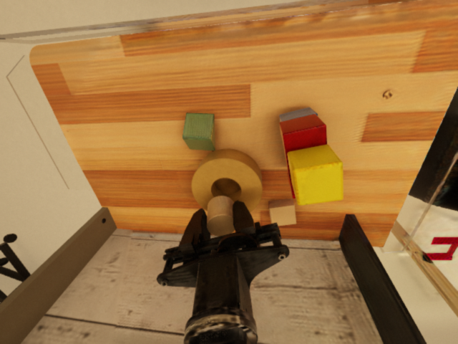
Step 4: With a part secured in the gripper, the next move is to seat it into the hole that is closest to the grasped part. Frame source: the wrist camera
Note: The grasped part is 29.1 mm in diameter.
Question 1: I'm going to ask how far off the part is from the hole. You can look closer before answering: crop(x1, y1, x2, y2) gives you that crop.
crop(160, 150, 260, 250)
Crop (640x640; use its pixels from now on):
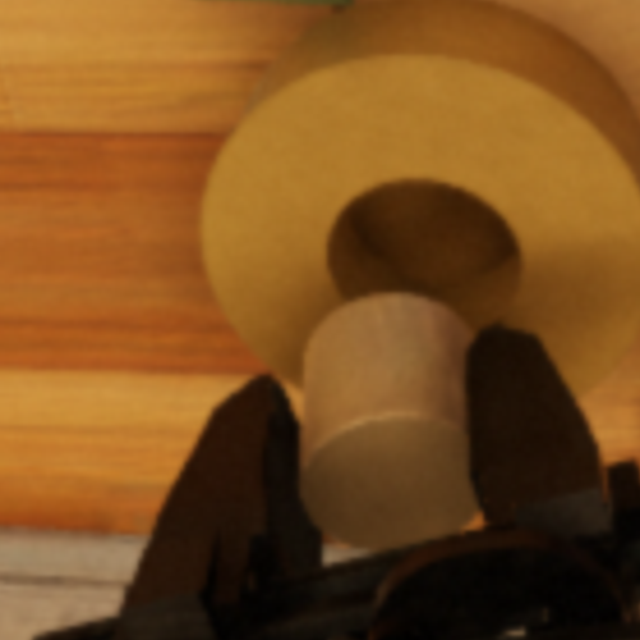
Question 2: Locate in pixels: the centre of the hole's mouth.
(423, 263)
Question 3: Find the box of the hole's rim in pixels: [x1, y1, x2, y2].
[326, 179, 522, 340]
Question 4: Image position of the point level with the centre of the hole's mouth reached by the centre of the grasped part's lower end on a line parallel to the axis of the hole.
(399, 328)
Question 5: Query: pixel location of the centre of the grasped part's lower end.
(391, 358)
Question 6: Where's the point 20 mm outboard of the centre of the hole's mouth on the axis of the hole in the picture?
(406, 336)
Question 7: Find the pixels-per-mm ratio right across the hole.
5.9
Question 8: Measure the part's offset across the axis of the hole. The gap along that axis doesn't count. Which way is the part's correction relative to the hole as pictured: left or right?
Right
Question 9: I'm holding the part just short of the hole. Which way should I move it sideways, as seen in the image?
Right.
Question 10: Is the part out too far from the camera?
Yes
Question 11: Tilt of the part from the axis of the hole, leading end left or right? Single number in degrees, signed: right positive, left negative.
-10
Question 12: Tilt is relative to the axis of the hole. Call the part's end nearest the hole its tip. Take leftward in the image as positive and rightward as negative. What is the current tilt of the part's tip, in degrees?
10°
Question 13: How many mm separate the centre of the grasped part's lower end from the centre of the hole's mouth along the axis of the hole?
8.4 mm
